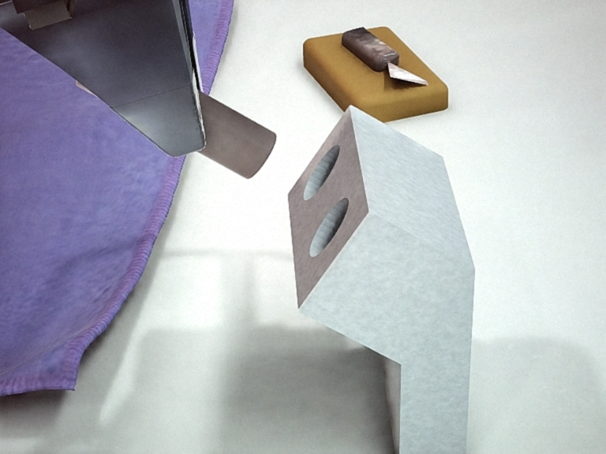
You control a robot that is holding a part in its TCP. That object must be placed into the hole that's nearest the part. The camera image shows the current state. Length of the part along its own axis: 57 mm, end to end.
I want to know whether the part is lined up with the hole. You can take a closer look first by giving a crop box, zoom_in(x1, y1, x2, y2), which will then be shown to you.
zoom_in(150, 70, 390, 310)
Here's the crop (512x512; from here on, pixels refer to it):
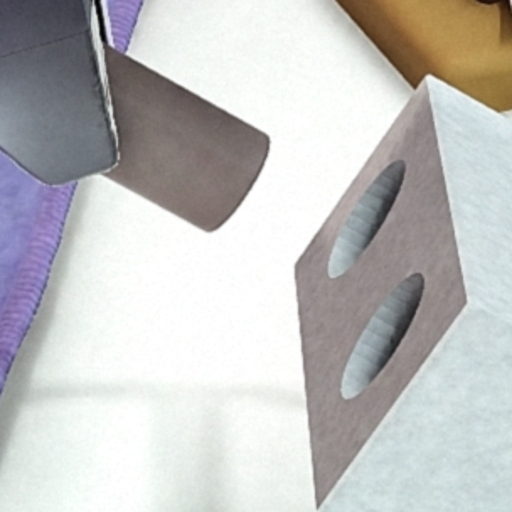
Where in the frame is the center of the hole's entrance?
(366, 218)
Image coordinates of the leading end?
(240, 185)
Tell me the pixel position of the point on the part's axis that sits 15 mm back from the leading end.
(145, 133)
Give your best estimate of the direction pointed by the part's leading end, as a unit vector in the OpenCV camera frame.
[0.84, 0.45, 0.32]
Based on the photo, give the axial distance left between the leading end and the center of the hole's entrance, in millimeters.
18.2 mm
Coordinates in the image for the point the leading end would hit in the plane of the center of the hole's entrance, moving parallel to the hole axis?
(352, 246)
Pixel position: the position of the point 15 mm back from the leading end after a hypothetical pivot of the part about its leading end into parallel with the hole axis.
(145, 133)
